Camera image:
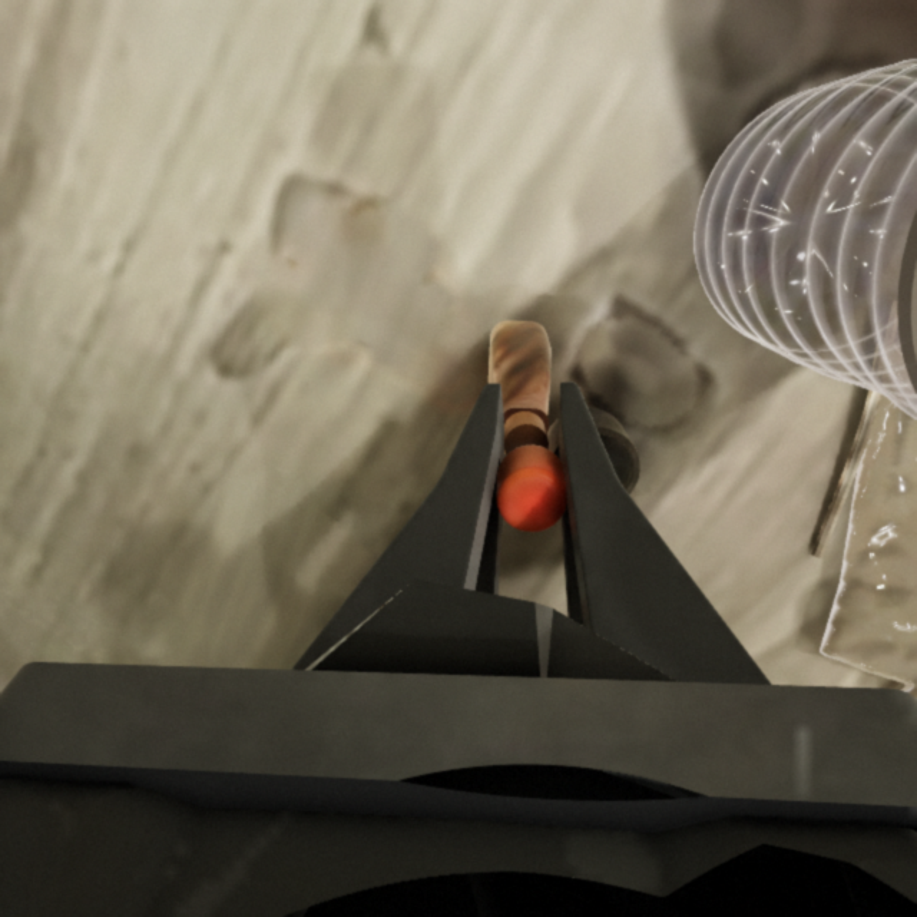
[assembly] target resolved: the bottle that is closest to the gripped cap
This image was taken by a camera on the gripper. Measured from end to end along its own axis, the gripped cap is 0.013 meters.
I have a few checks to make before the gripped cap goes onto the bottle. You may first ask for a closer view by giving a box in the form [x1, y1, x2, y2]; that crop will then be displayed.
[470, 410, 620, 560]
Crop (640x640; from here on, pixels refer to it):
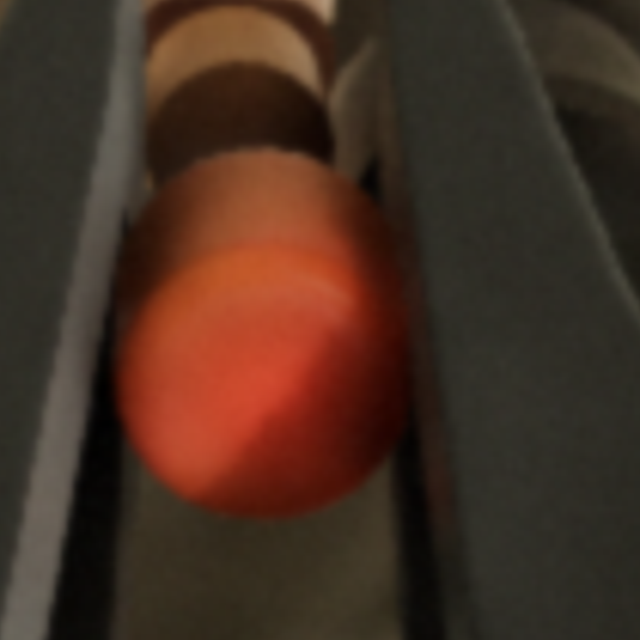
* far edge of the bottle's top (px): (254, 239)
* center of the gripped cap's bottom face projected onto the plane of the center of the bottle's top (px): (238, 151)
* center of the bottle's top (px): (240, 151)

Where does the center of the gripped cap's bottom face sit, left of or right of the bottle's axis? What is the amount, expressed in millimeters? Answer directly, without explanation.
0 mm

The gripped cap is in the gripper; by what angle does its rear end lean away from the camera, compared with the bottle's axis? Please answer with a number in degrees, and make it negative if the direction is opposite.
-2

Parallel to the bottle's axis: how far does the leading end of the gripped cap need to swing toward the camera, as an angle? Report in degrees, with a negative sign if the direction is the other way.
+2

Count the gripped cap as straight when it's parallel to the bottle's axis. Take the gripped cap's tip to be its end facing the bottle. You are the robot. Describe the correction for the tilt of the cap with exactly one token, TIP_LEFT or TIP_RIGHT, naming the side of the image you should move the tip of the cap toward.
TIP_LEFT

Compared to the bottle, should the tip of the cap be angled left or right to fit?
Left.
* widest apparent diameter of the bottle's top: 190 px
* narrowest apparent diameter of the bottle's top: 177 px
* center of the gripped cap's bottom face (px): (260, 278)
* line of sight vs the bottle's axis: 20 degrees
